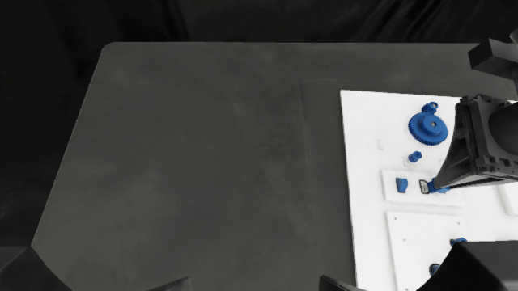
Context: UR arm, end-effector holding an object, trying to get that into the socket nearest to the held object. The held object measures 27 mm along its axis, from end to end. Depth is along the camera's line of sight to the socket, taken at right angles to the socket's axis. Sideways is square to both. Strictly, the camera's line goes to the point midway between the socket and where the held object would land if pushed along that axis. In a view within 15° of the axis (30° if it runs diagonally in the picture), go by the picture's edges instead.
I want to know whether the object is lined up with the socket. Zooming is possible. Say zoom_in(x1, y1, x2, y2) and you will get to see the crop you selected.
zoom_in(390, 140, 490, 240)
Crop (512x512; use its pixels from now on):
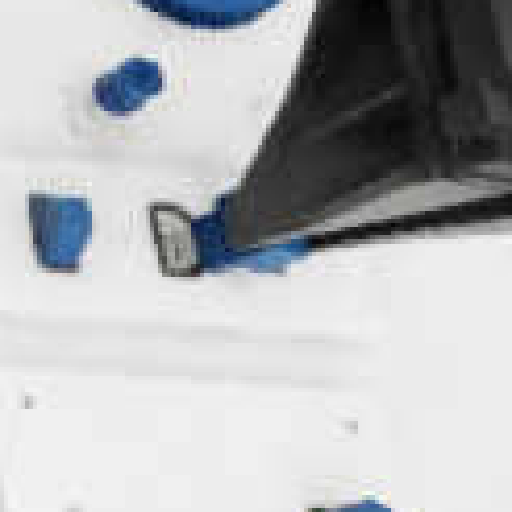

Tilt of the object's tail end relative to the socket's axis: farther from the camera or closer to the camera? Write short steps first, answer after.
Leading end at (206, 248)
10 mm back along its center line: (234, 237)
If it were straight, that would be at (227, 238)
The difference has a component of 6.8 px farther from the camera
At about 3.02 px/mm, that's 6.8 / 3.02 = 2.3 mm
Its tail end leans asin(2.3 / 10) = 13° that way, so its leading end points closer to the camera
Answer: farther

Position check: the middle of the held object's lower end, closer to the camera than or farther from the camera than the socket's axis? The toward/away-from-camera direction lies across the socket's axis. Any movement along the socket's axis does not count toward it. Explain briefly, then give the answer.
Leading end at (206, 248), socket at (178, 240)
Gap along the axis ≈ 1.6 mm
Pushed straight in, it lands at (203, 250)
Its miss has a component of 14.3 px farther from the camera
Scale that way ≈ 2.96 px/mm
Offset = 14.3 / 2.96 = 4.8 mm
Answer: farther

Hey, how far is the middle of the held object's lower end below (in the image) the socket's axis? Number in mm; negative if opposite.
5.5
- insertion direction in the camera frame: [-0.01, 0.44, 0.90]
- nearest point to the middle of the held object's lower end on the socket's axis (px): (181, 238)
